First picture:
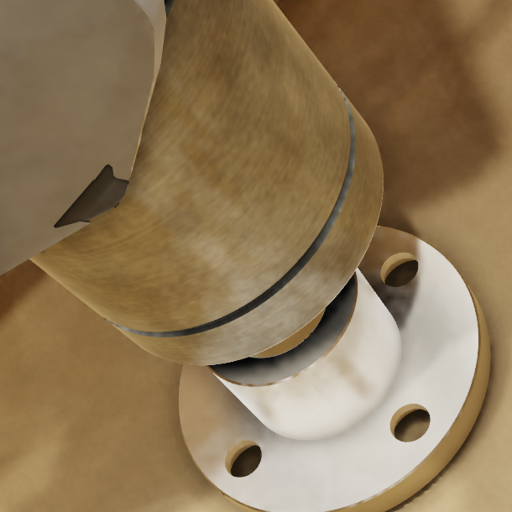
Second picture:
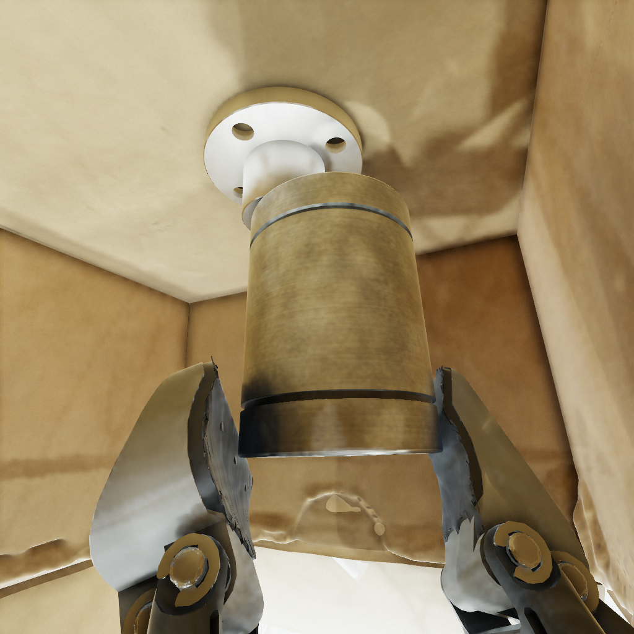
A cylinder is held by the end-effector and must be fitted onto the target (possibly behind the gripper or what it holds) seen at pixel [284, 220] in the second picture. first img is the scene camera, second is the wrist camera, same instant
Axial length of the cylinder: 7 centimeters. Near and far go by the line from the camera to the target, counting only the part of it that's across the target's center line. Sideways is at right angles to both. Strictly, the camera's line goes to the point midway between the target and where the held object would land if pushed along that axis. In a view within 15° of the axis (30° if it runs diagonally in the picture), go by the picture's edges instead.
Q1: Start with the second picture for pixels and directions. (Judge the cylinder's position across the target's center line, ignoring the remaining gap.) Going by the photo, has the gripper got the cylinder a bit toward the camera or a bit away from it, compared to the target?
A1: A bit toward the camera, 0.9 mm.
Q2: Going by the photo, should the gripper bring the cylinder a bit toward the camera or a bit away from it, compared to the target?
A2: A bit away from the camera, 0.9 mm.
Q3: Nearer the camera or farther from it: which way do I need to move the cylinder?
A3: Farther from it.
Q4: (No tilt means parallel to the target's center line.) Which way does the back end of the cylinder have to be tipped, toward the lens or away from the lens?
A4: Away from the lens
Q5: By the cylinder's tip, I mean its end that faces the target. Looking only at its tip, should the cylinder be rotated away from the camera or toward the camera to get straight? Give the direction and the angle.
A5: Toward the camera, 4°
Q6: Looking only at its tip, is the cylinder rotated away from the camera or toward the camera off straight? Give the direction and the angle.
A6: Away from the camera, 4°
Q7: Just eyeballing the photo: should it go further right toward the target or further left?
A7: It should go further left.
